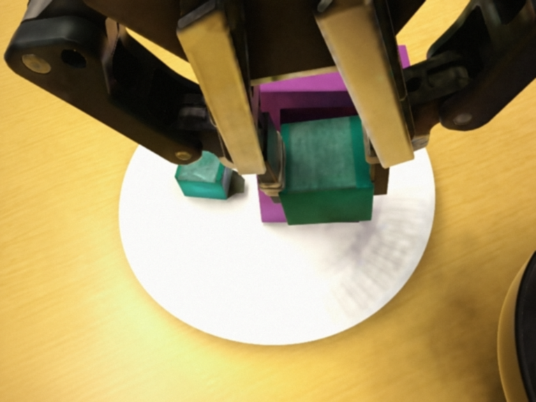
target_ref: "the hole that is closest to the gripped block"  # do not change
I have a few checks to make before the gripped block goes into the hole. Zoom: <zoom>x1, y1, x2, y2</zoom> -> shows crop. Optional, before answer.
<zoom>250, 60, 450, 260</zoom>
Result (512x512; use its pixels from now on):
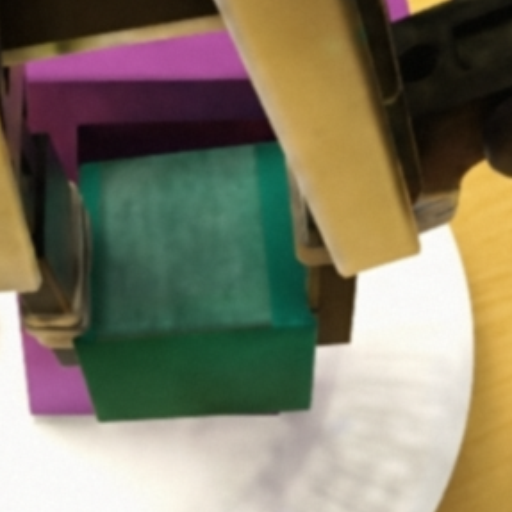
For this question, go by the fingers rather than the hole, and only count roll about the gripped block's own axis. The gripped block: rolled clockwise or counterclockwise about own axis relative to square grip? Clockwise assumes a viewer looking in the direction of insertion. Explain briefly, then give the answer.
Across its leading end, its midline runs from (89, 210) to (294, 188)
Square in the fingers, that would run from (90, 212) to (294, 186)
So it's rolled about 2° clockwise
Answer: Clockwise
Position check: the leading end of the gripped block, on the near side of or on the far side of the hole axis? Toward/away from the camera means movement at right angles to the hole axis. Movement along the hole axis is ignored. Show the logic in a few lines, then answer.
Leading end at (189, 199), hole at (188, 179)
Gap along the axis ≈ 3.4 mm
Pushed straight in, it lands at (188, 185)
Its miss has a component of 6.0 px to the far side
Scale that way ≈ 3.44 px/mm
Offset = 6.0 / 3.44 = 1.7 mm
Answer: Far side
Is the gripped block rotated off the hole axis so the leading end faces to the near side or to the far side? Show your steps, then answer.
Leading end at (189, 199)
30 mm back along its center line: (196, 333)
If it were straight, that would be at (199, 339)
The difference has a component of 5.8 px to the near side
At about 2.96 px/mm, that's 5.8 / 2.96 = 2.0 mm
Its back end leans asin(2.0 / 30) = 4° that way, so its leading end points to the far side
Answer: Far side
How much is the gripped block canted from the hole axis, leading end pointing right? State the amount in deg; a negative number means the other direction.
1
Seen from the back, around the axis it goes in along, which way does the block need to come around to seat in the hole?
Clockwise
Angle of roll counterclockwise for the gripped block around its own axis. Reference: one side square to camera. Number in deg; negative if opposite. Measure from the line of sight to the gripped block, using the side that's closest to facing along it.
3
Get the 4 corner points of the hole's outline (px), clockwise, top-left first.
(75, 120), (320, 118), (285, 230), (76, 231)
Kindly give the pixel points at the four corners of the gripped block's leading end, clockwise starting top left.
(76, 158), (295, 133), (293, 237), (101, 255)
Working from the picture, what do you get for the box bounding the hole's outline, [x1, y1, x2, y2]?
[75, 118, 320, 231]
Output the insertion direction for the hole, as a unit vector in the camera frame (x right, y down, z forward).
[0.02, -0.88, 0.48]
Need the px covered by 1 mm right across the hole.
5.4
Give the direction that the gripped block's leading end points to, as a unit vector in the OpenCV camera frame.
[0.05, -0.84, 0.54]
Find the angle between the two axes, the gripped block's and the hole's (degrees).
4
